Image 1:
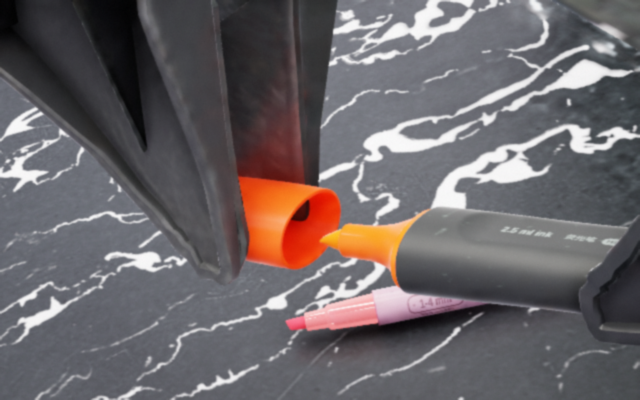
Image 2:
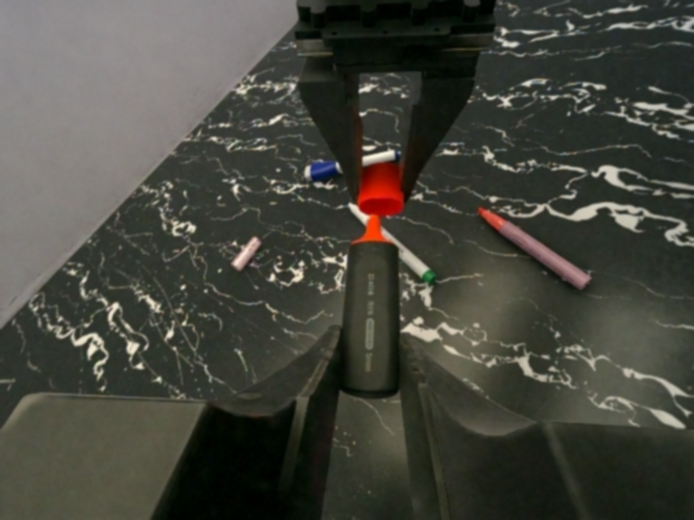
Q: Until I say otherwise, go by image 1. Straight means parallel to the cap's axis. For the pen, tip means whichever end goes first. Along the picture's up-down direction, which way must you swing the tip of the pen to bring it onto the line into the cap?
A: Upward
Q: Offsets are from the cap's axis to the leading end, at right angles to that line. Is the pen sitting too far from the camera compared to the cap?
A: No
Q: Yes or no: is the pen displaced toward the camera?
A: Yes
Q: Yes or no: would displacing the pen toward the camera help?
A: No
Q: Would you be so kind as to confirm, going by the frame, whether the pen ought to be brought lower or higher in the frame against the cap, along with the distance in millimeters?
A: Higher, 1.6 mm
